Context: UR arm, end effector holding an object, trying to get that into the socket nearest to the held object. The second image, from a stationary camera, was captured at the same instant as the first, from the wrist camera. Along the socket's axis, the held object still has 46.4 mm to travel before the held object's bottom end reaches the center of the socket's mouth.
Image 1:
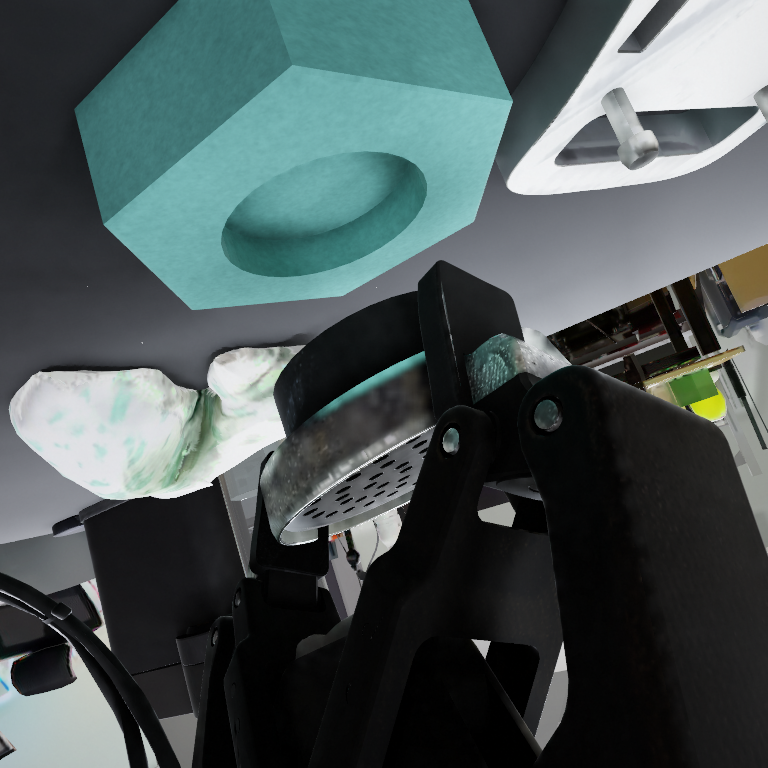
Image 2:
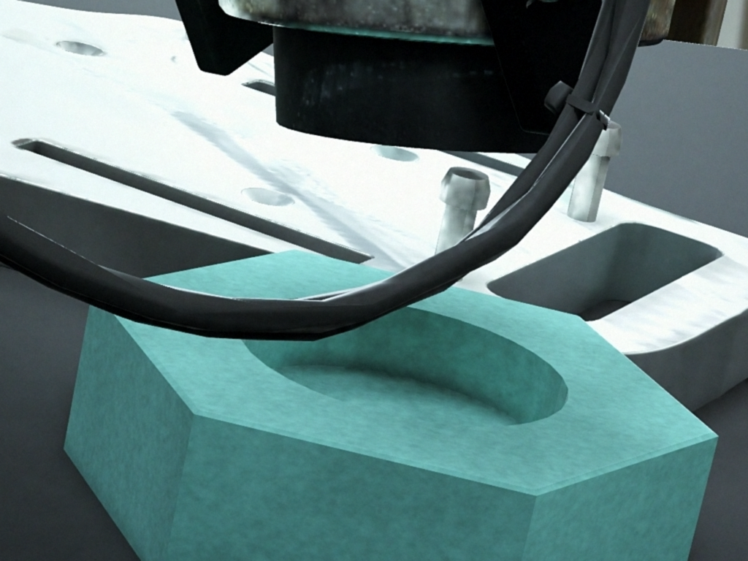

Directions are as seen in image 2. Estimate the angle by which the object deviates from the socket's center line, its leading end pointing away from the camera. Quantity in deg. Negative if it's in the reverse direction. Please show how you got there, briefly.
If it were straight, the object would be seen about 75° from end-on
It's seen about 84° from end-on
Its rear end leans 84 - 75 = 9° away from the camera, so its leading end points toward the camera
Answer: -9
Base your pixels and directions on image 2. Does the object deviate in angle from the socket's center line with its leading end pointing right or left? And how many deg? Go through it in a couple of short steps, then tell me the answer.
Leading end at (435,133)
20 mm back along its center line: (442,30)
If it were straight, that would be at (456,34)
The difference has a component of 15.0 px left
At about 5.21 px/mm, that's 15.0 / 5.21 = 2.9 mm
Its rear end leans asin(2.9 / 20) = 8° that way, so its leading end points right
Answer: Right, 8 degrees
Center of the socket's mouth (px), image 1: (327,224)
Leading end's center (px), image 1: (371,357)
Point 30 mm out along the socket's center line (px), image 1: (356,309)
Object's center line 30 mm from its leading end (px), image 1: (420,445)
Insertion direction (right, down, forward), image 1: [-0.32, -0.93, 0.19]
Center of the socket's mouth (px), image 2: (403,358)
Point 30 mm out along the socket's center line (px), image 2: (434,216)
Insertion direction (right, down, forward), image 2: [-0.20, 0.93, 0.30]
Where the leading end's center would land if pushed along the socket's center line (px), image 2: (387,355)
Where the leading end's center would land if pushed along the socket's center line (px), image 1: (324,219)
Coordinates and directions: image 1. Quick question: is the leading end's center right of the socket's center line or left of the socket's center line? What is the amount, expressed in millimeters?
Left, 0.2 mm
